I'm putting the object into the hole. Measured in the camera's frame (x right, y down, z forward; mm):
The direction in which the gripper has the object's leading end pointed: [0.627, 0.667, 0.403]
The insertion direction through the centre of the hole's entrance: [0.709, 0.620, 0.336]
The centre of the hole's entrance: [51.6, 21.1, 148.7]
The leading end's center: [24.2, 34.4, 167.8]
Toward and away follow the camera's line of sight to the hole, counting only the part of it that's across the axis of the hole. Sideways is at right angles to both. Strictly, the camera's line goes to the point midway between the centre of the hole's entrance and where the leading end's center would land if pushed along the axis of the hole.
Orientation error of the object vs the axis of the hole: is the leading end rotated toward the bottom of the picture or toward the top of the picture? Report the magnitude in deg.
Down, 5°
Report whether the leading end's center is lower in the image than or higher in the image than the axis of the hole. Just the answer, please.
Lower
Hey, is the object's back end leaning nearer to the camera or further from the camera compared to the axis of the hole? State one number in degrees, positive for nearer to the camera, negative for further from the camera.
4
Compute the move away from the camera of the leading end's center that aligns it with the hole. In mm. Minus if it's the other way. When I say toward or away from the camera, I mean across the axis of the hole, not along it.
-21.1
